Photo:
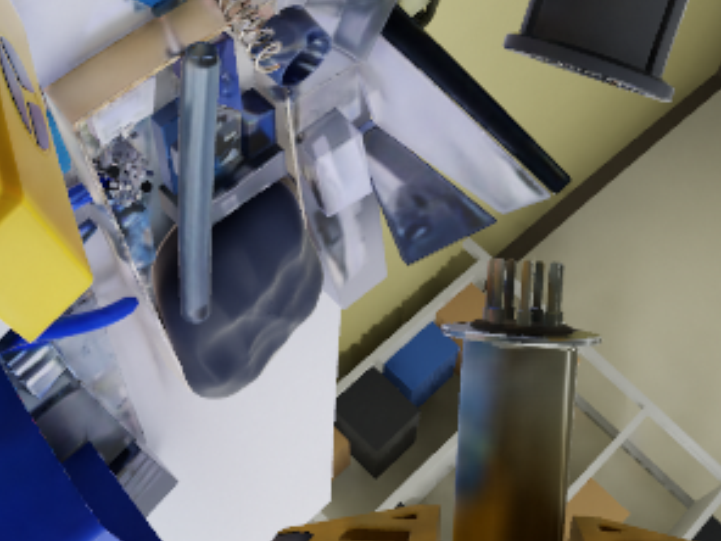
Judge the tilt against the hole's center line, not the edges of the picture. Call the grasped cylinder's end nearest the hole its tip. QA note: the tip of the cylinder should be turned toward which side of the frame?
Right

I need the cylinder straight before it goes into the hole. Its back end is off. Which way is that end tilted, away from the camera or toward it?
Toward the camera.
